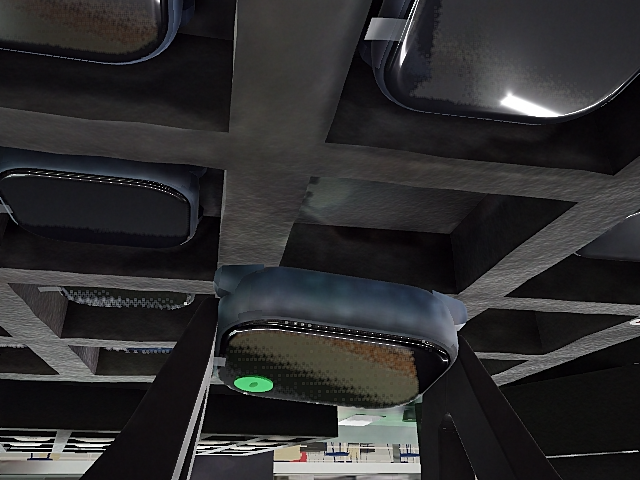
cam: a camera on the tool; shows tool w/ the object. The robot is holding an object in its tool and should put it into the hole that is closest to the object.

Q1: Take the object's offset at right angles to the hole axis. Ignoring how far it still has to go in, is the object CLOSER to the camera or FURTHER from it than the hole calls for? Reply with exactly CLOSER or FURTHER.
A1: CLOSER

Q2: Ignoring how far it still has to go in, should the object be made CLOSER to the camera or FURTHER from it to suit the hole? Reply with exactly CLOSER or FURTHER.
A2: FURTHER

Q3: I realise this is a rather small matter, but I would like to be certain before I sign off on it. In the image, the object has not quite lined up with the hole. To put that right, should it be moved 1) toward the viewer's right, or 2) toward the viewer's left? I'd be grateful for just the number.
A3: 1

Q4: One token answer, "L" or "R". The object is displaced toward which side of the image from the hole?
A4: L

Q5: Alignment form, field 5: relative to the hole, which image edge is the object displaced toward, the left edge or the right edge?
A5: Left edge

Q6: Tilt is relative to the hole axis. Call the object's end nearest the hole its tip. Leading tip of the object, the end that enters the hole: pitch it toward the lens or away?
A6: Toward the lens

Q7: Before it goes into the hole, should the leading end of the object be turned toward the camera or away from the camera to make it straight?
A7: toward

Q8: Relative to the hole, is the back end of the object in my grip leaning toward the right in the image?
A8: No

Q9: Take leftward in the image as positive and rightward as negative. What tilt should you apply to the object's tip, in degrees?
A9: 2°
